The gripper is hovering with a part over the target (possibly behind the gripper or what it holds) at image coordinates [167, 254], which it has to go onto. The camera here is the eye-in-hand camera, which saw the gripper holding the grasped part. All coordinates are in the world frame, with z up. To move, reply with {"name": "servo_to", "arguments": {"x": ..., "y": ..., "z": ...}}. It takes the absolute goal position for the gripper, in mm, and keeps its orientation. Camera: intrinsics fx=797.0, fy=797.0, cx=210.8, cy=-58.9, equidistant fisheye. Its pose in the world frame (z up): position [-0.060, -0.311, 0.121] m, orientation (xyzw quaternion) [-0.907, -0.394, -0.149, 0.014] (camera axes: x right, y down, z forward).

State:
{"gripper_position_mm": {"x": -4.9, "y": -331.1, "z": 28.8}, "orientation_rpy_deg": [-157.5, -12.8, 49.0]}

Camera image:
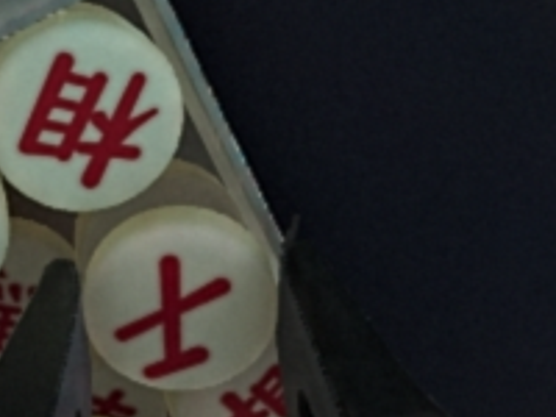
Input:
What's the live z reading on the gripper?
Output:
28.8
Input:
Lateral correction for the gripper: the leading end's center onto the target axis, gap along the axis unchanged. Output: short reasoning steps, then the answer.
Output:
Now at {"x": -4.9, "y": -331.1, "z": 28.8}
Move by {"x": -0.3, "y": 0.7, "z": 0.0}
x: -4.9 - 0.3 = -5.2
y: -331.1 + 0.7 = -330.4
z: 28.8 + 0.0 = 28.8
So: {"name": "servo_to", "arguments": {"x": -5.2, "y": -330.4, "z": 28.8}}
